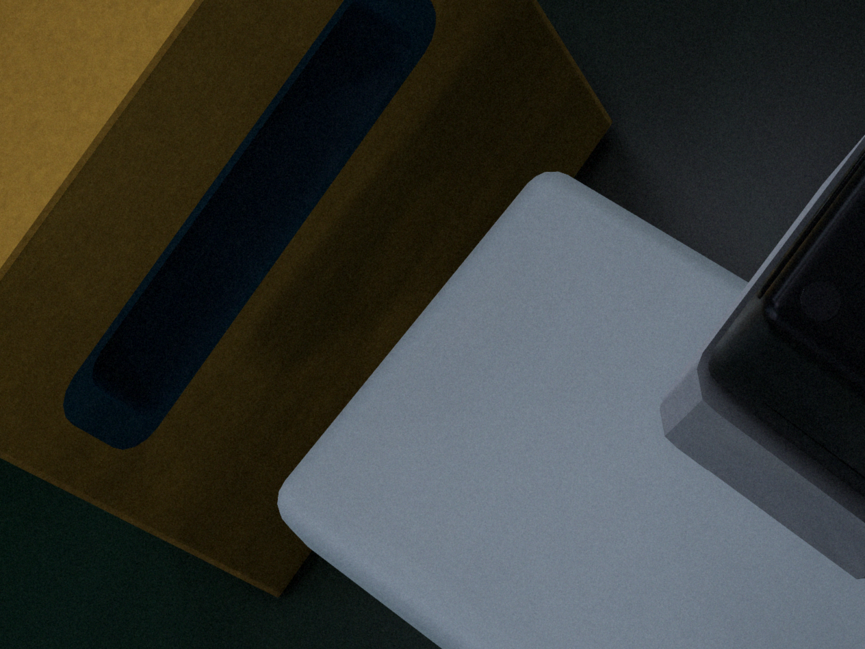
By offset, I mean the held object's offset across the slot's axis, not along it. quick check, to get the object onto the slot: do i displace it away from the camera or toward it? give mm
toward the camera, 14.6 mm
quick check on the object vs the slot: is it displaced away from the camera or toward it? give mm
away from the camera, 14.6 mm
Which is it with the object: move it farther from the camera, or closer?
Move it closer to the camera, 14.6 mm.
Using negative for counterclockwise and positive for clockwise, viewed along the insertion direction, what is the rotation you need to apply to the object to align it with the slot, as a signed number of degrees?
-7°
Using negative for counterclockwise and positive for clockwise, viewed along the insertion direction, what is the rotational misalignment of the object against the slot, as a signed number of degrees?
+7°
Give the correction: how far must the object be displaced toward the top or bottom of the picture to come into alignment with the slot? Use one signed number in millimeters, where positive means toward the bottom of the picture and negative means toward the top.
-4.4 mm
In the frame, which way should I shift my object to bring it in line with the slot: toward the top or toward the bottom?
top
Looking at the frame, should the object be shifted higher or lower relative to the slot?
Higher
